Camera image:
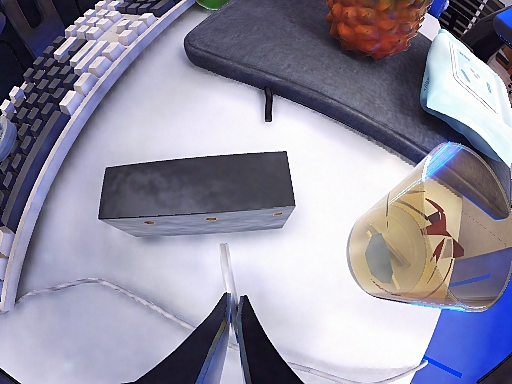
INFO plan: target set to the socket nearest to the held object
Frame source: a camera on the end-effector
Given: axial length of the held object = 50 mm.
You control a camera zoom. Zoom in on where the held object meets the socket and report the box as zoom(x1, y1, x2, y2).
zoom(180, 180, 300, 300)
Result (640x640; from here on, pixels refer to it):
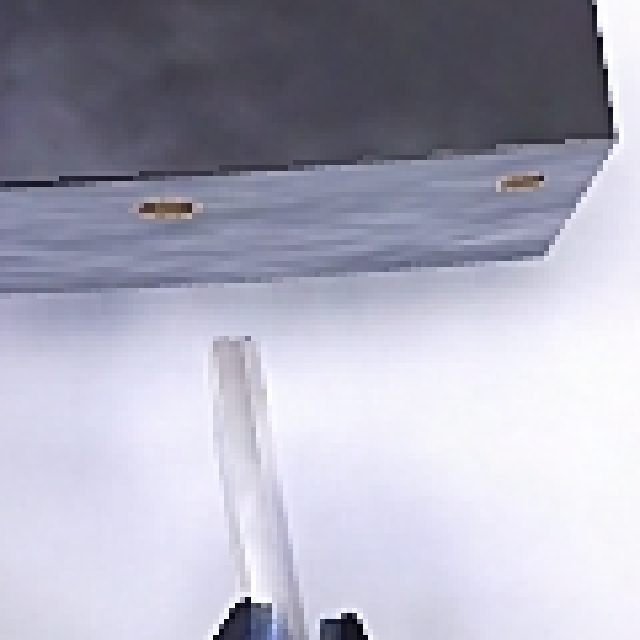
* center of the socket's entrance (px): [166, 209]
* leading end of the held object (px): [229, 345]
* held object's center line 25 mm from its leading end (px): [271, 602]
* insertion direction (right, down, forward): [-0.09, -0.93, 0.36]
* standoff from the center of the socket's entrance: 14.1 mm
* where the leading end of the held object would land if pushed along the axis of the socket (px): [221, 204]
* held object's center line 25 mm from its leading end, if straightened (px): [248, 605]

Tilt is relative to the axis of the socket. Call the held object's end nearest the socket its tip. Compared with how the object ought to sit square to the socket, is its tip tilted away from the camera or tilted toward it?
Away from the camera

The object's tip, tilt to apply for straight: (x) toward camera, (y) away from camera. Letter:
x
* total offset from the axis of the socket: 5.6 mm
